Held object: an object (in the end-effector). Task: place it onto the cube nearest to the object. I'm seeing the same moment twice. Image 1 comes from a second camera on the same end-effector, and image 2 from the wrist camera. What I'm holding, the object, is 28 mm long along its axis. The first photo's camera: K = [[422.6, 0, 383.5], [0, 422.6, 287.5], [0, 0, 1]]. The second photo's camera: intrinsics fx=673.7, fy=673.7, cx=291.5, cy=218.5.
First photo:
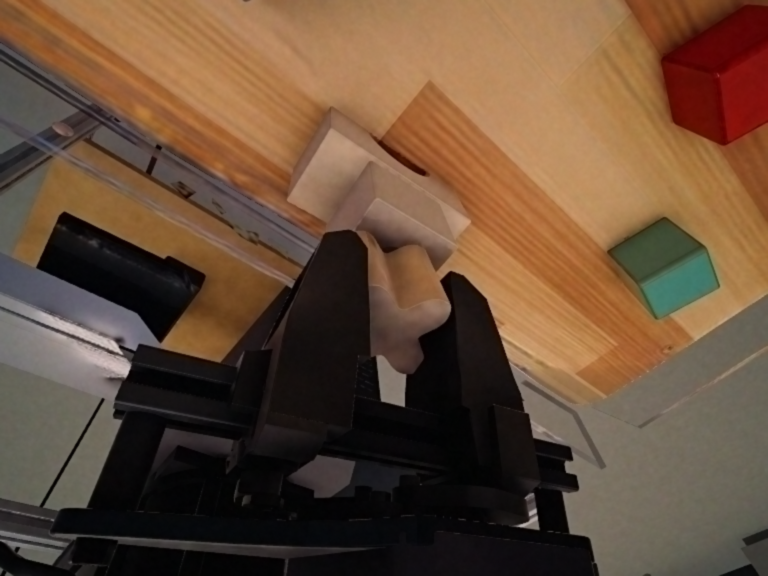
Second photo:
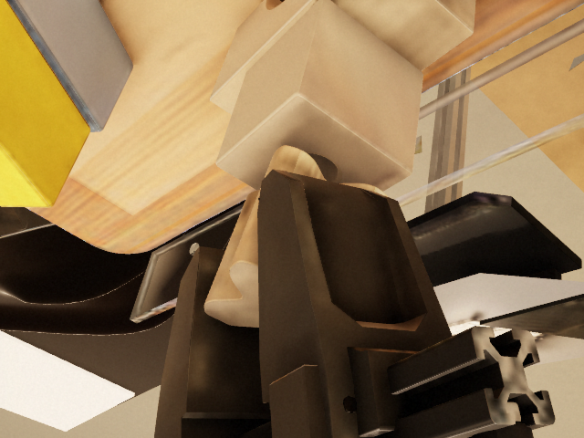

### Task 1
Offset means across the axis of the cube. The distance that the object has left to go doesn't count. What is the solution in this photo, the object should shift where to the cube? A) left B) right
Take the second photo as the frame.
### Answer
A
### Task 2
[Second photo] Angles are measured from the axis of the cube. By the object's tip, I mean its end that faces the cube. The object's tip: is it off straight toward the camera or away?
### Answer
Away, by 2.5°.
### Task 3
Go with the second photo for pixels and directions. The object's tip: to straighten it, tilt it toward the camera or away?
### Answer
Toward, by 2.5°.
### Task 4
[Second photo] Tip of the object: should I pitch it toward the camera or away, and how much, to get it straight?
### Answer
Toward, 2.5°
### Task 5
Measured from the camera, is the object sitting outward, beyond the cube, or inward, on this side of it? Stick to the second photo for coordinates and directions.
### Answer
Outward
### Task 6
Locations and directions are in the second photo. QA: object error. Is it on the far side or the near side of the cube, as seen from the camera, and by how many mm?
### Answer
Far side, 4.4 mm
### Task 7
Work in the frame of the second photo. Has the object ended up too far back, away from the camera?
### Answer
Yes
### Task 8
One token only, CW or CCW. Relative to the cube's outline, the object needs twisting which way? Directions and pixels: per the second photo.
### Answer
CW
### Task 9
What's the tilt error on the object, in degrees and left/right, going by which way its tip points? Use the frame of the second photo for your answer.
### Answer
3.5° right
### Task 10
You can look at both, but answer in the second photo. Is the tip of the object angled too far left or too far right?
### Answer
Too far right
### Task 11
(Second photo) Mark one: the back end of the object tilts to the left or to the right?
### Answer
left
